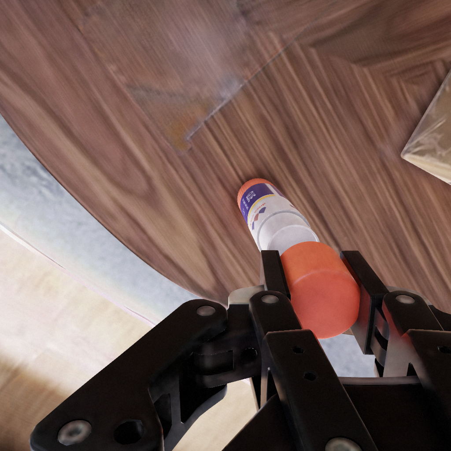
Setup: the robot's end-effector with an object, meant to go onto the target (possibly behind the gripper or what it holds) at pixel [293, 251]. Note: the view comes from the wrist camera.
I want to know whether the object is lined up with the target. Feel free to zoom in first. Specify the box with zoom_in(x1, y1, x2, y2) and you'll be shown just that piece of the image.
zoom_in(240, 190, 390, 340)
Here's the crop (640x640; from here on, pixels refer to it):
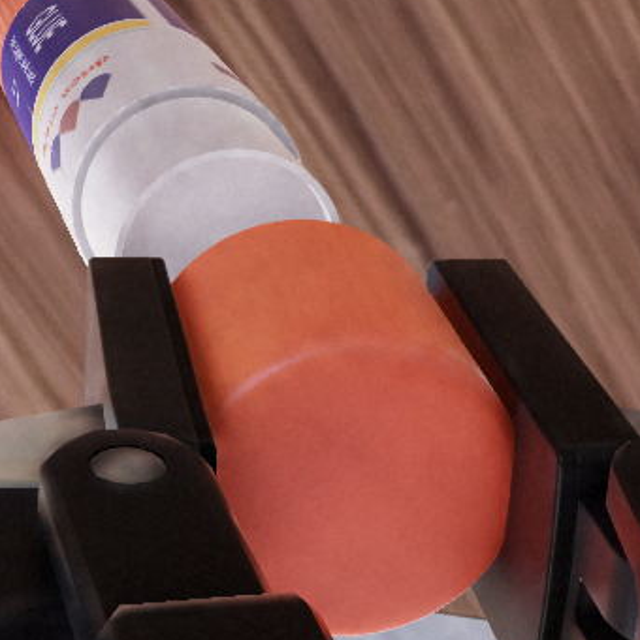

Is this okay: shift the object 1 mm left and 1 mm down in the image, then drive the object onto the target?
Not yet. That move goes the wrong way. Tilt the object's rear end 4 degrees right, pivoting on its leading end. Shift the object 1 mm left and 1 mm up in the image. Then guide it straight on.
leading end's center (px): (291, 356)
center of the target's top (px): (229, 260)
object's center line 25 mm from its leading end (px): (354, 492)
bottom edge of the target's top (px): (224, 369)
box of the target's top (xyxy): [113, 148, 344, 368]
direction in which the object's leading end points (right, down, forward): [-0.01, -0.32, 0.95]
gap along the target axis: 21 mm
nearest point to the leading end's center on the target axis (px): (285, 342)
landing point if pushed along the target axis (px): (235, 273)
